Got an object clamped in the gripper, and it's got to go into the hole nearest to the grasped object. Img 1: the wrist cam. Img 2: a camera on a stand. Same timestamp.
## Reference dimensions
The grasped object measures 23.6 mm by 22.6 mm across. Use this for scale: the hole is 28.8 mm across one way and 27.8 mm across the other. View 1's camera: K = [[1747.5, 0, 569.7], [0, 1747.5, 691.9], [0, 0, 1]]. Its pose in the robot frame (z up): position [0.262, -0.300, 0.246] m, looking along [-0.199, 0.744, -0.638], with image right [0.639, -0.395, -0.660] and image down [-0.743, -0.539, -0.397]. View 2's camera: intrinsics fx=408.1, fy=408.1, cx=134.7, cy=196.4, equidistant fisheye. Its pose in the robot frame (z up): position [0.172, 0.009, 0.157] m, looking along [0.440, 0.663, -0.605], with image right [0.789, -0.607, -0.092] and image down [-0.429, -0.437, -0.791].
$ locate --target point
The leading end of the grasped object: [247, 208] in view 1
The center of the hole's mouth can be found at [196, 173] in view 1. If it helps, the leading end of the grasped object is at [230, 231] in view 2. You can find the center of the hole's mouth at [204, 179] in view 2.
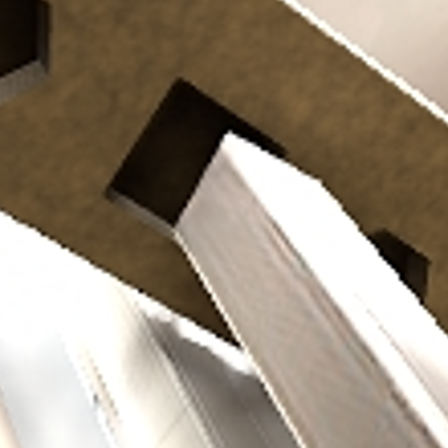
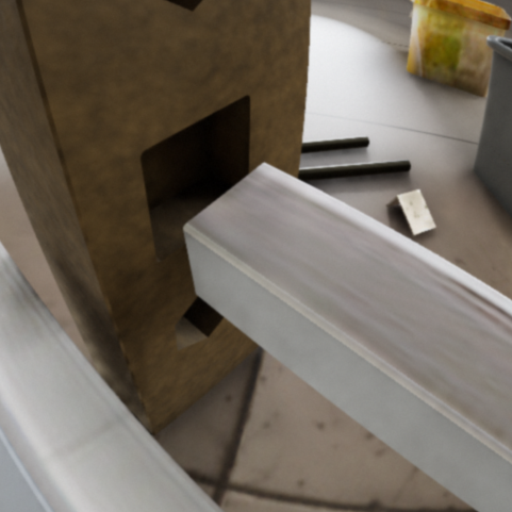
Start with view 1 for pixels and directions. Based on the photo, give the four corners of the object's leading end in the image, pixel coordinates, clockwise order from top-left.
[228, 131], [322, 183], [266, 281], [172, 232]

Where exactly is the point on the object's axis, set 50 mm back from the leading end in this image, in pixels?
[310, 297]

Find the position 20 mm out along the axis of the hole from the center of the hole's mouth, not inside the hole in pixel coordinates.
[220, 205]

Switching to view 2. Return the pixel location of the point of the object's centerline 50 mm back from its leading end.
[439, 370]

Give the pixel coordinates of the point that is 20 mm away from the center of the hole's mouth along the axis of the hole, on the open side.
[283, 227]

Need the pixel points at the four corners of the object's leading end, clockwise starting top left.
[182, 226], [265, 160], [265, 234], [196, 296]

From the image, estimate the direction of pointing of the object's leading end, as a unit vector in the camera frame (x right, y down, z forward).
[-0.59, -0.42, 0.68]

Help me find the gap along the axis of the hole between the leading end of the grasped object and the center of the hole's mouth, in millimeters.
6.9 mm

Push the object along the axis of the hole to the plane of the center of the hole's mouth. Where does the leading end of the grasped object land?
[207, 215]

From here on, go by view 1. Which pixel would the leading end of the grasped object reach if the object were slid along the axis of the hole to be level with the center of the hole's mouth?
[239, 197]

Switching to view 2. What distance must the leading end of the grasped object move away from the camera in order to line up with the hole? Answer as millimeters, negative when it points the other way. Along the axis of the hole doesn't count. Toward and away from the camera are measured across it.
-8.4

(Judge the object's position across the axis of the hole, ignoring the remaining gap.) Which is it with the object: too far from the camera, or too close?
Too far from the camera, 8.4 mm.

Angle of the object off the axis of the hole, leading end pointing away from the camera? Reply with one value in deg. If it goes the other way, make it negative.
1

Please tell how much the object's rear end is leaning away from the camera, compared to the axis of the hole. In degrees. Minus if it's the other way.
-1

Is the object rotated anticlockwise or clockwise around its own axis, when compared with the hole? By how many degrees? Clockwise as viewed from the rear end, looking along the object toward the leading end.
anticlockwise, 5°

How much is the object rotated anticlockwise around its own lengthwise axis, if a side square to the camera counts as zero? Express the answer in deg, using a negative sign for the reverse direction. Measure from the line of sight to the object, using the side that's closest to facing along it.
-32
